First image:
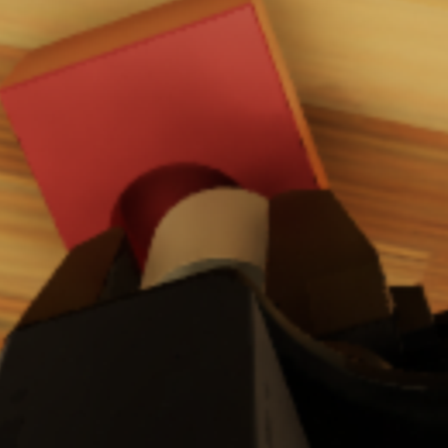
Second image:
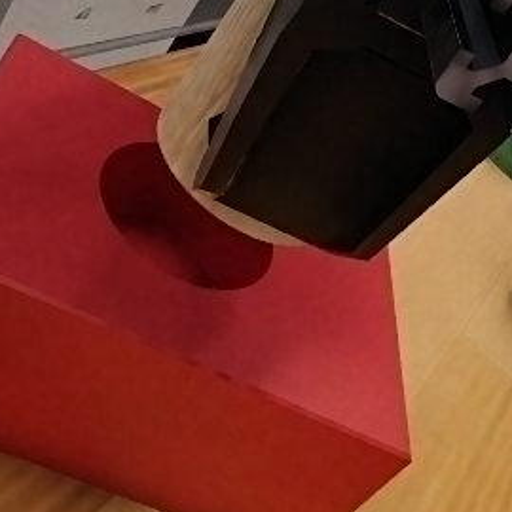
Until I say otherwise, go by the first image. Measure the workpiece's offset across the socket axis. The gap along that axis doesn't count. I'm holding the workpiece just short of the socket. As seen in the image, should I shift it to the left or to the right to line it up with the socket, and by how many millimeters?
To the left, 8.5 mm

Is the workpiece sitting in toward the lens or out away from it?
in
